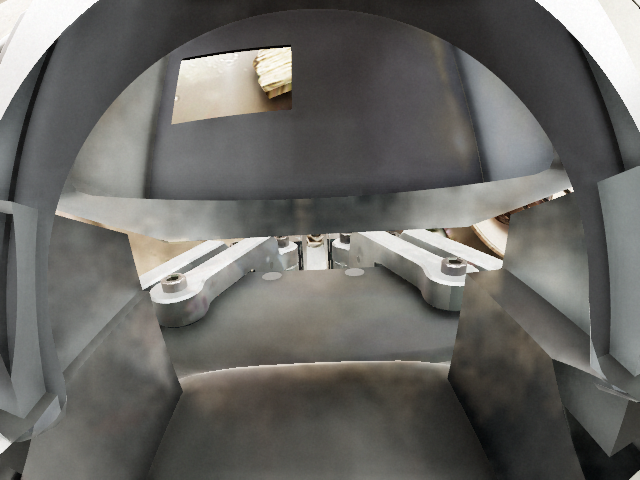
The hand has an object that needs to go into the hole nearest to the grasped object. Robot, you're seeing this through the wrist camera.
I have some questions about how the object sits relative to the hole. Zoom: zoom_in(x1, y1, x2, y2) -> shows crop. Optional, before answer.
zoom_in(250, 200, 350, 300)
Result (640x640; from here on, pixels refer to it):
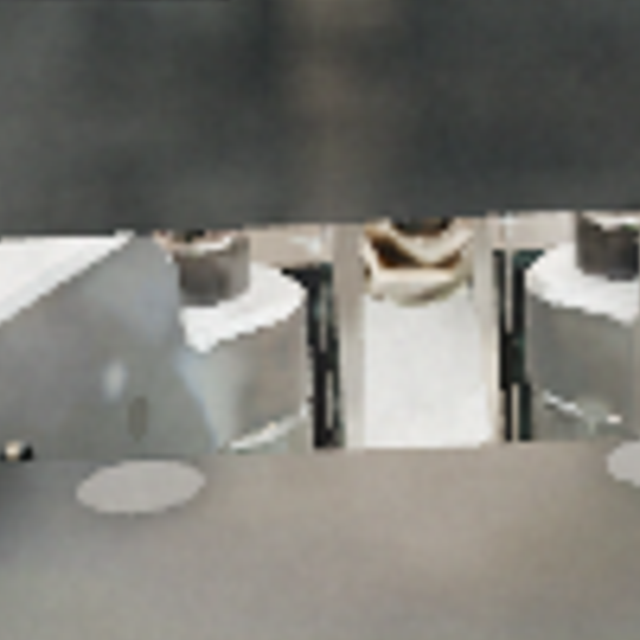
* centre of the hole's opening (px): (404, 322)
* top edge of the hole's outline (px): (405, 229)
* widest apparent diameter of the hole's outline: 200 px
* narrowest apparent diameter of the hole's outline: 182 px
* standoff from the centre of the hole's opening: 21 mm

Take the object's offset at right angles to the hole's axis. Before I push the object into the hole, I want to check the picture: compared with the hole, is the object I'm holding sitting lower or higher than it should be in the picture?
higher

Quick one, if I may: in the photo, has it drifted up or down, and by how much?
Up, 2 mm

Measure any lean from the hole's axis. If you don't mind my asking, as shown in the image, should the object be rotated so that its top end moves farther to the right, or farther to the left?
Its top end should move 9° farther to the right.

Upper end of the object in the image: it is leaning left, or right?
left

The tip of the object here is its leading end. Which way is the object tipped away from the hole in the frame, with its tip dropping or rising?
rising
